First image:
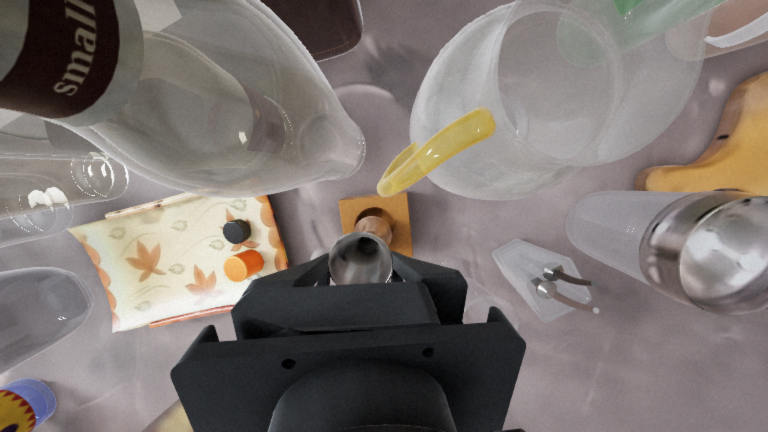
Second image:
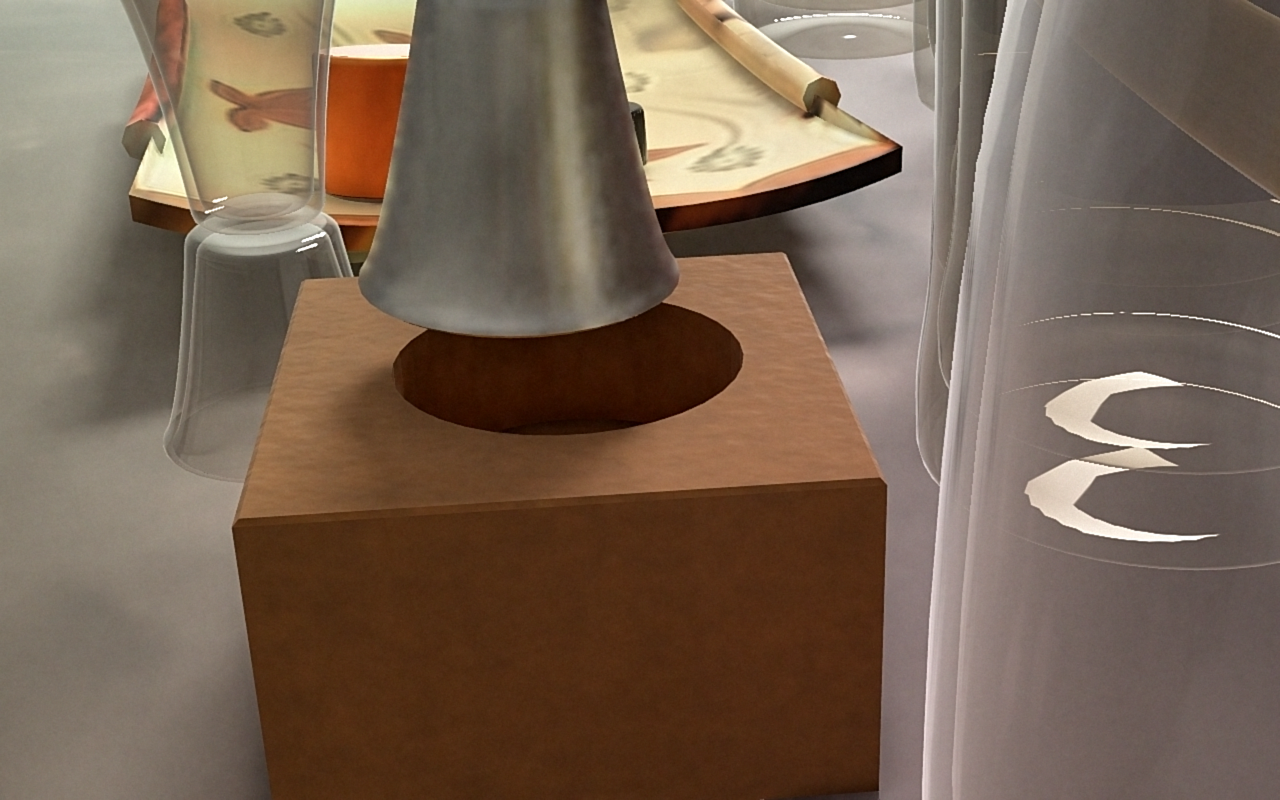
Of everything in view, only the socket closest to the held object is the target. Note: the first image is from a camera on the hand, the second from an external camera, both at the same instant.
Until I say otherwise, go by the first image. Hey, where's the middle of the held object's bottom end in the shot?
(372, 234)
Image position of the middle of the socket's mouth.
(374, 227)
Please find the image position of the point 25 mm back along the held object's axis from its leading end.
(370, 240)
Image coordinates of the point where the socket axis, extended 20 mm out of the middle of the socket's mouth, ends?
(372, 232)
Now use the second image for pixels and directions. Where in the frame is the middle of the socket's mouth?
(567, 358)
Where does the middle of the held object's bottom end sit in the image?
(519, 278)
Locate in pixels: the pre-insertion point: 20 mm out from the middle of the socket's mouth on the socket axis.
(559, 204)
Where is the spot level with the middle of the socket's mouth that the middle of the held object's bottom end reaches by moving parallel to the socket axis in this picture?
(525, 355)
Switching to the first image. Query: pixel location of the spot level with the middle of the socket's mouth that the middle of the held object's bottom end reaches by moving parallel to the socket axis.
(373, 232)
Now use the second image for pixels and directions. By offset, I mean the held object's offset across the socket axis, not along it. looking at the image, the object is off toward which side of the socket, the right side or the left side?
the left side
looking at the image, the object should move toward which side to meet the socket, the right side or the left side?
the right side
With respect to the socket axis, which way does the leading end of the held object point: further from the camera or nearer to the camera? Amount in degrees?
0°
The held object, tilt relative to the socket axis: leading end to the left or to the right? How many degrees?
2° left
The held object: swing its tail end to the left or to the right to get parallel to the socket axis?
Left
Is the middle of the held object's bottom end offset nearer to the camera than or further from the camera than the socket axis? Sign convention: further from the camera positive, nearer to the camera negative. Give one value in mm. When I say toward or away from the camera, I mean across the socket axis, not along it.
+1.9
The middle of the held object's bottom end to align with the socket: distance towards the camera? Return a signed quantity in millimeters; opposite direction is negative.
+1.9
